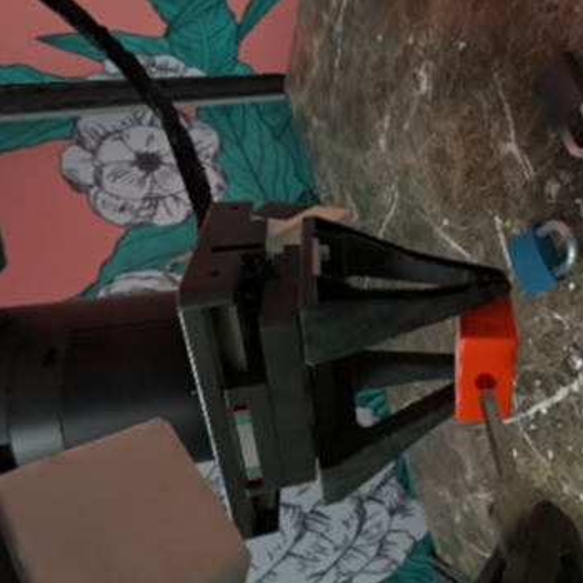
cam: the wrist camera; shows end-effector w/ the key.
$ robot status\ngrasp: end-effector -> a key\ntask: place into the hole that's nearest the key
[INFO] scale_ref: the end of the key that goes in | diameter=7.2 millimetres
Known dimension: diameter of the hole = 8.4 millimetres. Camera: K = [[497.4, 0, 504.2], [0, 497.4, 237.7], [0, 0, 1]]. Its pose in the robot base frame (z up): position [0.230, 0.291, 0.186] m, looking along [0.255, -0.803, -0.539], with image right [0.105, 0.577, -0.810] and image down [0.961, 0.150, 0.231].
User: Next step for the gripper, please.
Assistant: Swing the key's back end 9.6° left and 16.2° to the near side, pivoting on its leading end. Shift the key 5.6 mm to the far side. Then push it straight in.
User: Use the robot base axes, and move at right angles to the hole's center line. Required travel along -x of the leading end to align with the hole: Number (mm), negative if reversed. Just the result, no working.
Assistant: -5.5
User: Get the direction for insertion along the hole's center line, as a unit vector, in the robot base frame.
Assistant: [-0.22, -0.83, -0.51]
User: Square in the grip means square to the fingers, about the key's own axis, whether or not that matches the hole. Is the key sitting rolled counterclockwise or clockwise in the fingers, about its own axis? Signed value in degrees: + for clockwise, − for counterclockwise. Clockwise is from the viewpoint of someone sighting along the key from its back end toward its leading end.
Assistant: -0.7
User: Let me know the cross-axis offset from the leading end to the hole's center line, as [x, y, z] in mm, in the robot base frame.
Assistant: [5.5, -0.9, -0.8]
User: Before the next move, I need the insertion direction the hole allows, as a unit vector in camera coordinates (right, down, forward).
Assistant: [-0.09, -0.45, 0.89]
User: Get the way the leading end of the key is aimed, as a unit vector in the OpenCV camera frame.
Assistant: [-0.26, -0.66, 0.71]
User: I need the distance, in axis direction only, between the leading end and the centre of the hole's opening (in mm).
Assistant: 9.8 mm
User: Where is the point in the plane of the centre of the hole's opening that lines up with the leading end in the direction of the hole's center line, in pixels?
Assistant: [484, 370]
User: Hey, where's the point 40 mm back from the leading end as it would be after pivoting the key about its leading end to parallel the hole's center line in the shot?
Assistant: [494, 502]
